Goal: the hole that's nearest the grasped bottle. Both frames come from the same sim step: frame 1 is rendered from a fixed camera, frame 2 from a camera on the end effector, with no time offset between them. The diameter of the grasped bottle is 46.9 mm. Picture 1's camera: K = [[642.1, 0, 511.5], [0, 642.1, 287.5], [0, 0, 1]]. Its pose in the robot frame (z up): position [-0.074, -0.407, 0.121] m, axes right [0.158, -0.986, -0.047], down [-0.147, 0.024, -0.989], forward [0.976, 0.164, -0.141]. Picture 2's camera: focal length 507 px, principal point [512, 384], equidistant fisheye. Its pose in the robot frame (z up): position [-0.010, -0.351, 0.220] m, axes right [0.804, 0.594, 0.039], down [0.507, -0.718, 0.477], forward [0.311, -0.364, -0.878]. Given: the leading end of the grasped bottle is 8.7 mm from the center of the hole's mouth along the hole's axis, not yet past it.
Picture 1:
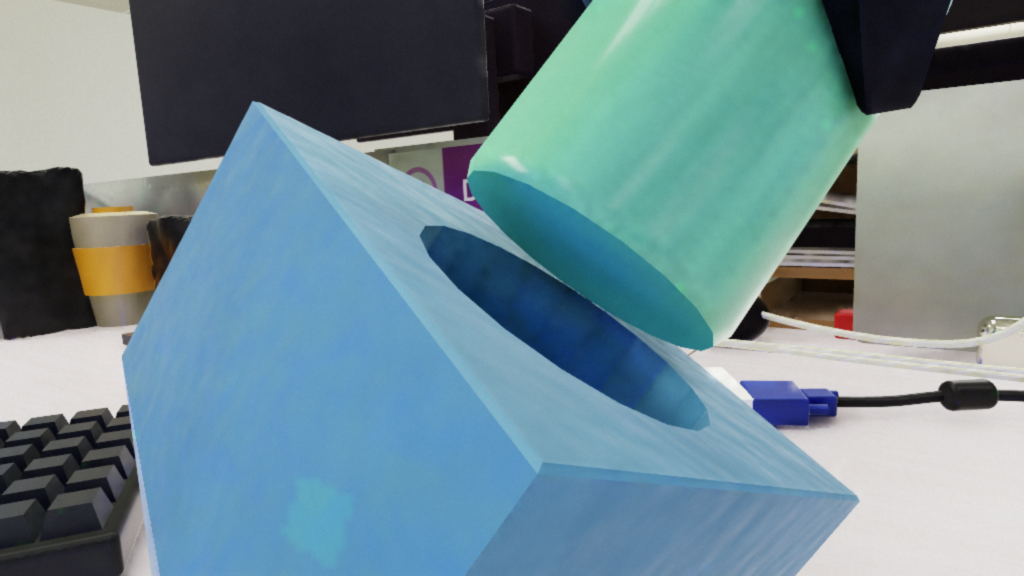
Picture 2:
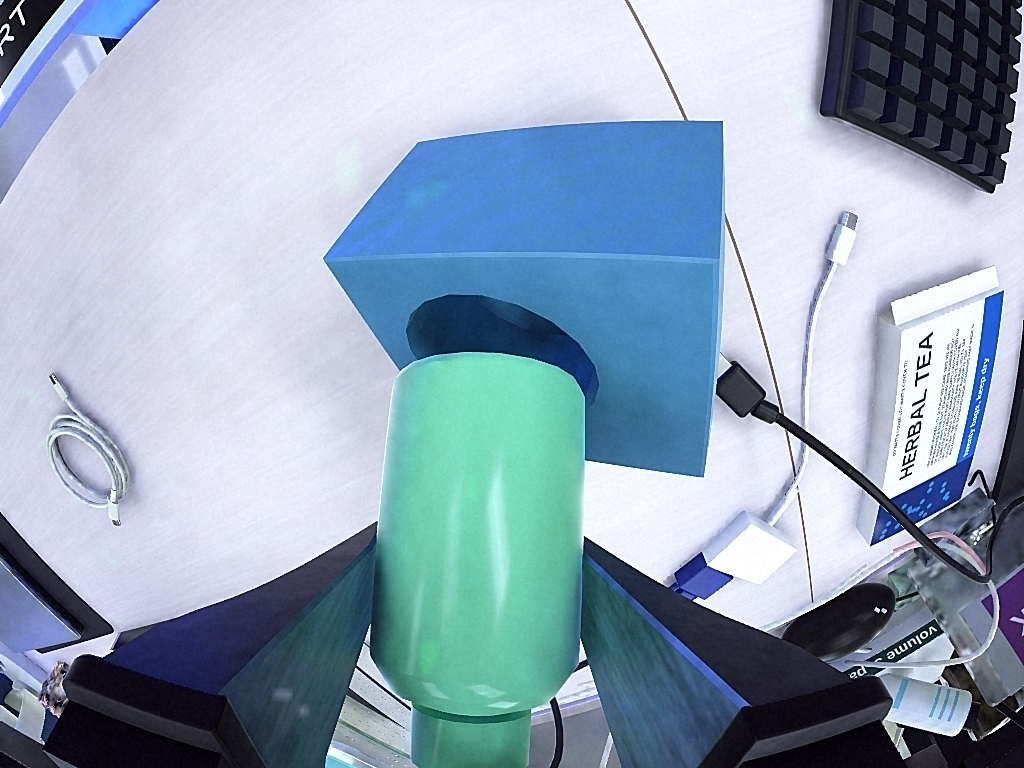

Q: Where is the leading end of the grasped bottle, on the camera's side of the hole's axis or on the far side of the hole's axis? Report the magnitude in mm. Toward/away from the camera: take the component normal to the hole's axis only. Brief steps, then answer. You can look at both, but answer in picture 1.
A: Picture 1: leading end at [584, 265], hole at [566, 317]
Picture 2: leading end at [488, 388], hole at [499, 366]
Let g be the gap along the axis, d the offset away from picture 1's camera, and s the offset to the right in picture 1
s ≈ -2.3 mm
In picture 1 it looks 8.3 mm out along the axis: 0.98 g + 0.2 d = 8.3
In picture 2 it looks -0.3 mm across the axis (right is positive): 0.94 d - 0.35 s = -0.3
Solving: g = 8.7 mm, d = -1.2 mm
So: 1.2 mm to the camera's side
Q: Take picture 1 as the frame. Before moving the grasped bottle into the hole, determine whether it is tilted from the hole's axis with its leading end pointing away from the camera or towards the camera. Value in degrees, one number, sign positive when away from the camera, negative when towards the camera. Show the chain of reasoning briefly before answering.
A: If it were straight, the grasped bottle would be seen about 83° from end-on
It's seen about 103° from end-on
Its rear end leans 103 - 83 = 20° away from the camera, so its leading end points towards the camera
So: -20
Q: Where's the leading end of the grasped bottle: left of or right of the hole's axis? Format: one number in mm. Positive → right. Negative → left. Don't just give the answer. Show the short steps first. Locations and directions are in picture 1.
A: Leading end at [584, 265], hole at [566, 317]
Gap along the axis ≈ 8.7 mm
Pushed straight in, it lands at [553, 310]
Its miss has a component of 14.8 px left
Scale that way ≈ 6.35 px/mm
Offset = 14.8 / 6.35 = 2.3 mm
So: -2.3
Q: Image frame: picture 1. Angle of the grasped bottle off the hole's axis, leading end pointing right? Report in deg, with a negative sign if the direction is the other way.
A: -1
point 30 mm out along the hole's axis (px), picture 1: [678, 154]
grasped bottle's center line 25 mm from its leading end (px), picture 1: [673, 140]
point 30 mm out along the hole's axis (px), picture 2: [457, 467]
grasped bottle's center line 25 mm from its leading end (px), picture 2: [482, 488]
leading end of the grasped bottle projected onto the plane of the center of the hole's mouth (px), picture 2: [500, 361]
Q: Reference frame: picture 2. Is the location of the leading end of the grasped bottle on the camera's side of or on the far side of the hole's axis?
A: camera's side
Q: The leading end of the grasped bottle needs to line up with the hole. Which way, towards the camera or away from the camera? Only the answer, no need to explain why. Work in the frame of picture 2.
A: away
